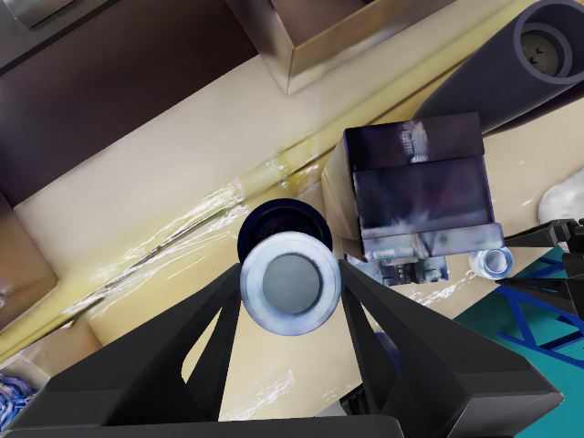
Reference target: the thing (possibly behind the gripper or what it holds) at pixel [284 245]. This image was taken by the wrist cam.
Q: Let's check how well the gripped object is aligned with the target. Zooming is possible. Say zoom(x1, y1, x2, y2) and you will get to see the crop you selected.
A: zoom(170, 140, 400, 370)
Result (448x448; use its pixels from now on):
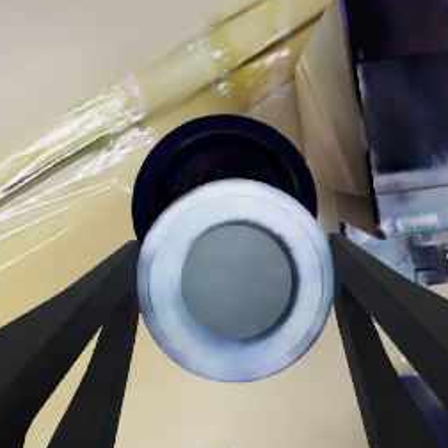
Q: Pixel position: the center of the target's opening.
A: [224, 207]
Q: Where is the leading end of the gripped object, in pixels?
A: [235, 268]
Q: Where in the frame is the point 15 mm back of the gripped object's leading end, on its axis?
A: [236, 282]
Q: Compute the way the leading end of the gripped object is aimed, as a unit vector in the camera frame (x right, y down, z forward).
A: [-0.02, 0.04, 1.00]
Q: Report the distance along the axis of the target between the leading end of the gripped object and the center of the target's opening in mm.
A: Unclear when looking along the axis: roughly 15 to 31 mm. A look from the side would help.
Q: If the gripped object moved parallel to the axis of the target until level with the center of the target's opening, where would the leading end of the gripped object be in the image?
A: [236, 253]
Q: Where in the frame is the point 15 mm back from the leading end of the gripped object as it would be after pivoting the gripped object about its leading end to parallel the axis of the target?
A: [235, 282]
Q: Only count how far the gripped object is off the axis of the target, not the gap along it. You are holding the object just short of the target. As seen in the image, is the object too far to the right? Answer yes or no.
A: Yes
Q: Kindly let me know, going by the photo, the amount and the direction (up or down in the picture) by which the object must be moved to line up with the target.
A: Up, 18.2 mm
